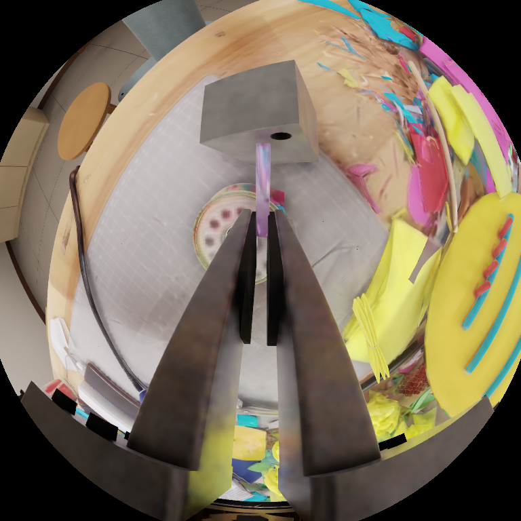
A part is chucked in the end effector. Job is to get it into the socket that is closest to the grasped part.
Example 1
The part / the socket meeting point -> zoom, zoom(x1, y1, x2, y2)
zoom(200, 100, 300, 200)
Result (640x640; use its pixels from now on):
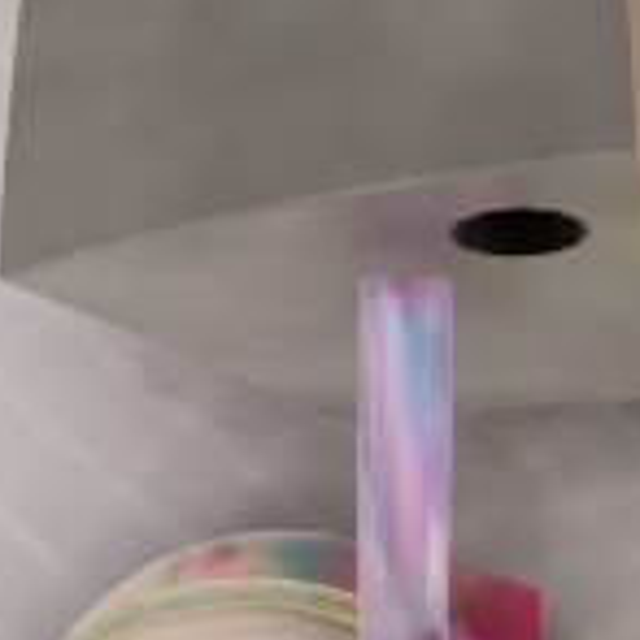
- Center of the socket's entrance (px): [518, 233]
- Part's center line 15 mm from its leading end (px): [404, 501]
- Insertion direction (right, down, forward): [0.00, -0.97, -0.24]
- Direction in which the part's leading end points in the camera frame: [0.01, -0.88, -0.47]
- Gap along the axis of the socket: 0.26 cm
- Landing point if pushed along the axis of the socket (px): [406, 243]
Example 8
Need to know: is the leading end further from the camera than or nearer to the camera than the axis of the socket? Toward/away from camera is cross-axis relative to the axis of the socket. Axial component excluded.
Further
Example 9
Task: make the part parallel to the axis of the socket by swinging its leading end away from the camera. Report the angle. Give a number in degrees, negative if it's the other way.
14
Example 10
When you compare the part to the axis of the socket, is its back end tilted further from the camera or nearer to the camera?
Further
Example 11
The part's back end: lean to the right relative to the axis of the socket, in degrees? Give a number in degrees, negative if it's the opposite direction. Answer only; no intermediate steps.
-1
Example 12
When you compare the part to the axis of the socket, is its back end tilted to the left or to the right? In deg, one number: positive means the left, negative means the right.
1
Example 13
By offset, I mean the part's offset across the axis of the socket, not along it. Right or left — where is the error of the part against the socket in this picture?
Left
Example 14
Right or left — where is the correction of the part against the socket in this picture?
Right
